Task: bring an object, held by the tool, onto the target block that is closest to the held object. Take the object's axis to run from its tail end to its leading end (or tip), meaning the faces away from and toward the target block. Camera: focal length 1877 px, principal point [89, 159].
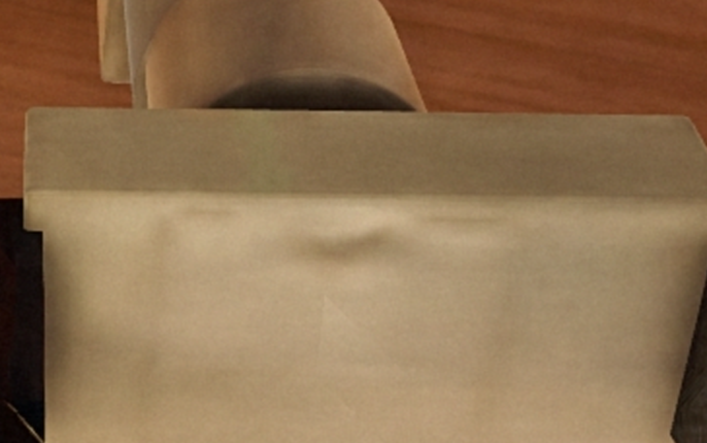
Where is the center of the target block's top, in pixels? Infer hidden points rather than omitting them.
[302, 203]

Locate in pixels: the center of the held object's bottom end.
[345, 240]

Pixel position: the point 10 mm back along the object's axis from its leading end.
[359, 301]

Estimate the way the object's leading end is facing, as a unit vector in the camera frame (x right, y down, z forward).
[-0.01, -0.51, 0.86]

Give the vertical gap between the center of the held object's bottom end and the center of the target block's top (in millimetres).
8 mm

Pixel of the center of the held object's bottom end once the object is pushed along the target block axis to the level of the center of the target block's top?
[333, 197]

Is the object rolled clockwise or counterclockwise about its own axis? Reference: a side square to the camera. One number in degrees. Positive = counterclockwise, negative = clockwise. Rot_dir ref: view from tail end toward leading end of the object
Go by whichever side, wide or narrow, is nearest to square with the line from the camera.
-16

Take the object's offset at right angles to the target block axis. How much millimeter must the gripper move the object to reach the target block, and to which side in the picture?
3 mm to the left

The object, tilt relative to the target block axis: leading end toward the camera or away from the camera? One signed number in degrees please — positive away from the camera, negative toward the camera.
-3

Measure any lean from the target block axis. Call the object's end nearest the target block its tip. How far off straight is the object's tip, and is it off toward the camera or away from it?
3°, toward the camera

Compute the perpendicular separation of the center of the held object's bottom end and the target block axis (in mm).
3 mm
